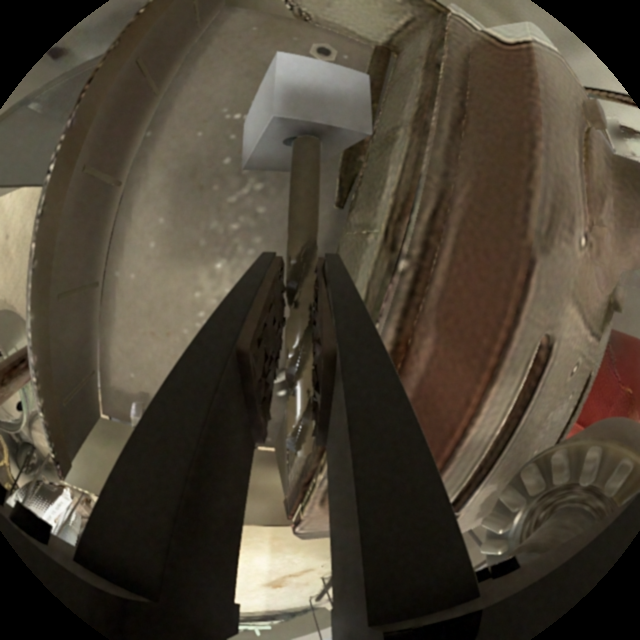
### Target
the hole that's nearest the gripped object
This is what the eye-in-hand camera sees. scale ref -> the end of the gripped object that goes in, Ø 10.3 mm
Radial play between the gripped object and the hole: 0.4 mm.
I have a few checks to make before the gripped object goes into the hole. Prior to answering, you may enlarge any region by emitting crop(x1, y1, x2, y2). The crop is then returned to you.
crop(240, 100, 370, 230)
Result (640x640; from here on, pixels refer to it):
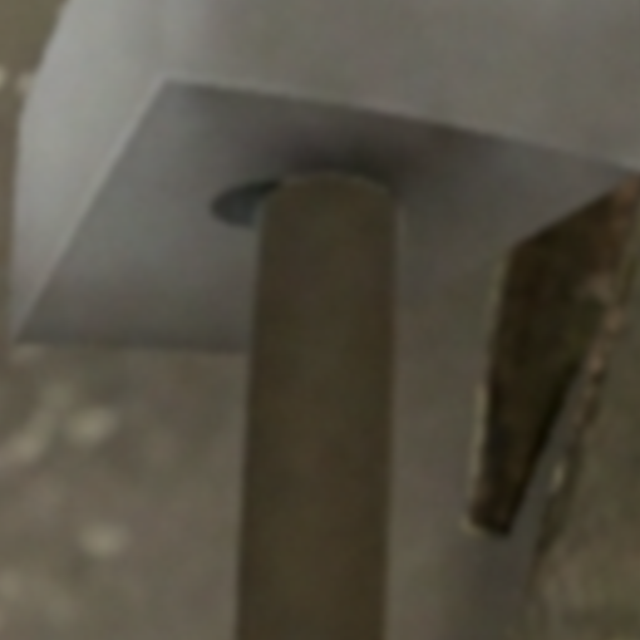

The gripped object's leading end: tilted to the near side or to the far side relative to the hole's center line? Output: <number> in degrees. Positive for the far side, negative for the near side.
7.1

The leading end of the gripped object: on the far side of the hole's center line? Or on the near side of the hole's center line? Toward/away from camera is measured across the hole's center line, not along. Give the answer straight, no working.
Near side

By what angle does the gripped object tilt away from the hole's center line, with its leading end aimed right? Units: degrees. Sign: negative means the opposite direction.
2.3

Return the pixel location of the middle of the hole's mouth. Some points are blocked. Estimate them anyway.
(282, 207)

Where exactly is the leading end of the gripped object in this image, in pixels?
(330, 203)

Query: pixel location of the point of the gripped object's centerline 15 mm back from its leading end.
(321, 382)

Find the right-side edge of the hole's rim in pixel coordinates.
(355, 207)

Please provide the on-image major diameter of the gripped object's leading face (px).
143

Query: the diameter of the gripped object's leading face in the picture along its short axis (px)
66

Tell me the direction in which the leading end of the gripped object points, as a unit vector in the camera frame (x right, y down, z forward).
[0.03, -0.99, -0.15]

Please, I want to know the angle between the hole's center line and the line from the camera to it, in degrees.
67.4

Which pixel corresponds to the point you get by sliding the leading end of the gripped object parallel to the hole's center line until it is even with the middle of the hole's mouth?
(330, 180)

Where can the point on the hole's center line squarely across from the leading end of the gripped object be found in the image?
(282, 229)

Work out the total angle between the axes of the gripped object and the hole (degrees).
7.5
